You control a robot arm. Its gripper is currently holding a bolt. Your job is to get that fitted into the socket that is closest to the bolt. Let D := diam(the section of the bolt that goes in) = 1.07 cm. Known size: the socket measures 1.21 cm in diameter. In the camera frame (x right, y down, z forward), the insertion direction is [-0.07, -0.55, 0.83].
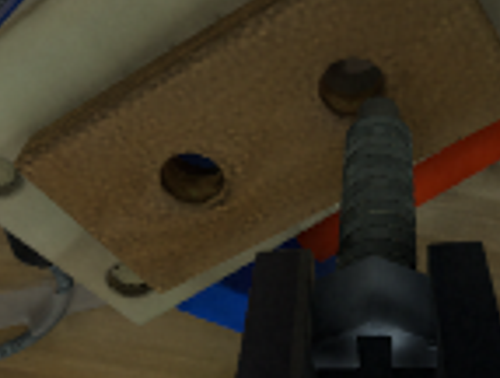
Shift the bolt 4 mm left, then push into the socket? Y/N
No. Tilt the bolt's tail end 4° right and 5° closer to the camera, pivoting on its leading end. Then make that move, and guide it straight in.
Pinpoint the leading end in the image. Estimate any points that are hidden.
(378, 112)
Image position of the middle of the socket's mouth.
(352, 89)
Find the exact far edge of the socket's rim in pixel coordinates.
(355, 118)
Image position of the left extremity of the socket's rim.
(318, 92)
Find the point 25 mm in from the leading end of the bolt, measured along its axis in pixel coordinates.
(377, 216)
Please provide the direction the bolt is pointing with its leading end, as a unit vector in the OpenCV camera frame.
[-0.01, -0.63, 0.78]
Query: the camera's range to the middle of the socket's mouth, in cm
13.0 cm
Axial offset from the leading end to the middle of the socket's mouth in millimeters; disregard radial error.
8 mm
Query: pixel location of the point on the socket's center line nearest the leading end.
(354, 112)
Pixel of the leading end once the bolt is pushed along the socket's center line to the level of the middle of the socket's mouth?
(376, 89)
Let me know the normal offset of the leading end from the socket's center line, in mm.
4
